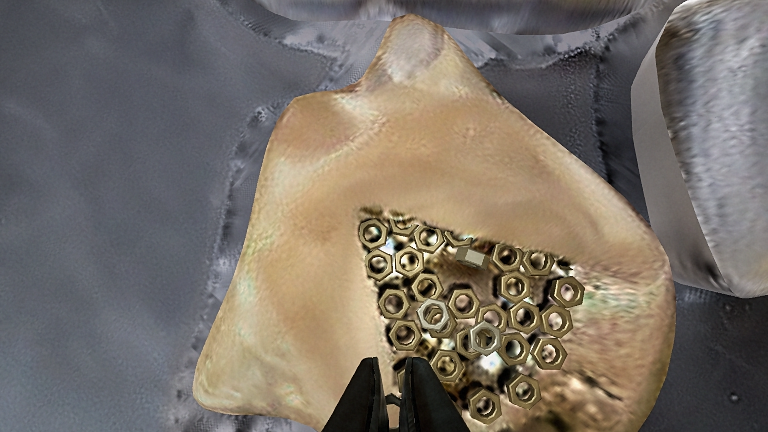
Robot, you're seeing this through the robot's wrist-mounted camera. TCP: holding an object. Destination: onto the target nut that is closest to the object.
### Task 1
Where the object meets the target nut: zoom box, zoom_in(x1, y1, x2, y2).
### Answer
zoom_in(230, 192, 470, 432)
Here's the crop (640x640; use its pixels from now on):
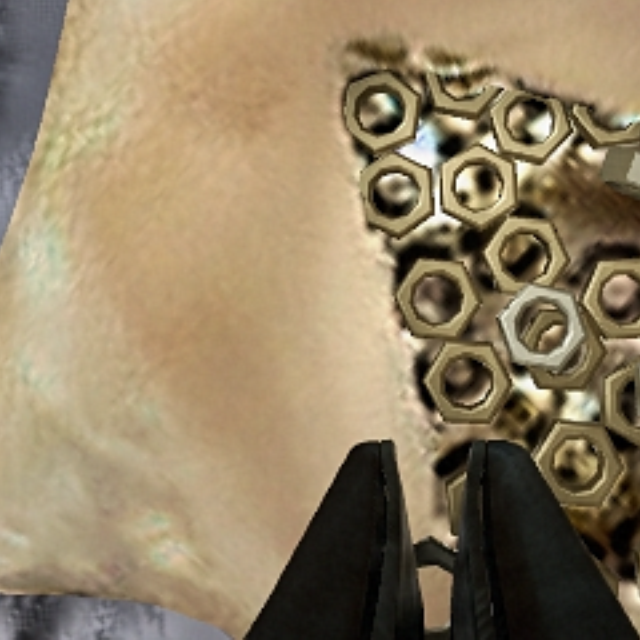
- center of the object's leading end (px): (430, 595)
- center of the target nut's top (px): (579, 465)
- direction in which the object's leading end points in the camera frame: [0.02, 0.32, 0.95]
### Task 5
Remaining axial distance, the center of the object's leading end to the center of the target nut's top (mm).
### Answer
Unclear from nearly end-on: about 17 to 31 mm. A look from the side would help.
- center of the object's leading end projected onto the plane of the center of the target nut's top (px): (426, 544)
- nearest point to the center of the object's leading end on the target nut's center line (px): (615, 498)
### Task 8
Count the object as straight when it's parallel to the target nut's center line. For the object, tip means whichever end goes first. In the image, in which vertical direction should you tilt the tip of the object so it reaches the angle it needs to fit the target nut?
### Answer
Up
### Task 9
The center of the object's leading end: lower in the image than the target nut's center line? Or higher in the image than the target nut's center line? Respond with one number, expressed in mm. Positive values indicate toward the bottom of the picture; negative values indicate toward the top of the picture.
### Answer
7.4
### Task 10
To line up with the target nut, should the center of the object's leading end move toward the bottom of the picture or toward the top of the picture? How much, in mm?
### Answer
7.4 mm up
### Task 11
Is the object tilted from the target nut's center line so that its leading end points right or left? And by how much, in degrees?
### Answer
1° right
